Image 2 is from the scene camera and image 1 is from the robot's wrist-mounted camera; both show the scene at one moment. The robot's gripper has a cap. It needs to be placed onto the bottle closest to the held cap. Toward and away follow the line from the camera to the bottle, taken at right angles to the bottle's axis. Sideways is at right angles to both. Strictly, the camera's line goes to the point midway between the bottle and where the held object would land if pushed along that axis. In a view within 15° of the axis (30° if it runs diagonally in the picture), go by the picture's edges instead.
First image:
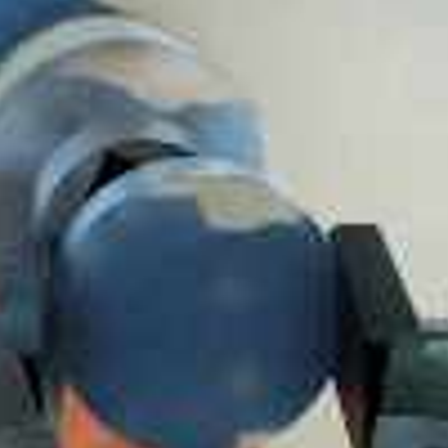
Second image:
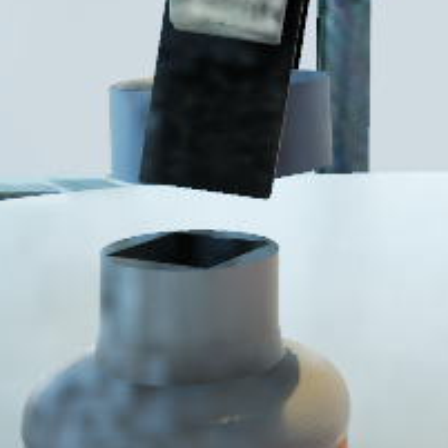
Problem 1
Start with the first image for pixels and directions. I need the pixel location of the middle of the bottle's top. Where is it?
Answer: (142, 239)
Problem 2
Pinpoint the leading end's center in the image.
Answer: (189, 293)
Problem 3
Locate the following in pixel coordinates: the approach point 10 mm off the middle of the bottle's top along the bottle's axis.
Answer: (148, 255)
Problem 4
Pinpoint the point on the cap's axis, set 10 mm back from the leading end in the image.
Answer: (198, 309)
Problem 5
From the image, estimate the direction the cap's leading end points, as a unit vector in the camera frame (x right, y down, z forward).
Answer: [-0.13, -0.18, 0.97]
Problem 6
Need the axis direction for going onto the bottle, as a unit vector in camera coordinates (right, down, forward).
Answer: [-0.13, -0.23, 0.96]
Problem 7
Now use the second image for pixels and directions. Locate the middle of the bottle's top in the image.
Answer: (190, 248)
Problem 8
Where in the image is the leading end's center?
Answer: (223, 165)
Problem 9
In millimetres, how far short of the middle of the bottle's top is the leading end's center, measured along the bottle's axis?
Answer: 13.6 mm
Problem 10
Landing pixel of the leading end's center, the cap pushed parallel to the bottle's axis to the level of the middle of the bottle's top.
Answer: (222, 241)
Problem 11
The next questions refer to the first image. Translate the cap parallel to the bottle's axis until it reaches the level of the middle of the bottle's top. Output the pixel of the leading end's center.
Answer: (177, 269)
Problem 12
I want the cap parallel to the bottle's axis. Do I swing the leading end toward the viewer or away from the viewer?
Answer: toward
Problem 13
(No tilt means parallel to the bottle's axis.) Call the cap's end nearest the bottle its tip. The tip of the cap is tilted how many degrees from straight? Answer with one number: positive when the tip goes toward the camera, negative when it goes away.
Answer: -3°
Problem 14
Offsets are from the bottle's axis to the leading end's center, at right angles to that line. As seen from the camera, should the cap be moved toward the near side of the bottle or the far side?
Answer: near
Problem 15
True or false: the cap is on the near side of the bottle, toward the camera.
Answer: False
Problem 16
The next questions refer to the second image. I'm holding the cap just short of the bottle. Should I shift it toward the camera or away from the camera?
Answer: I should shift it toward the camera.
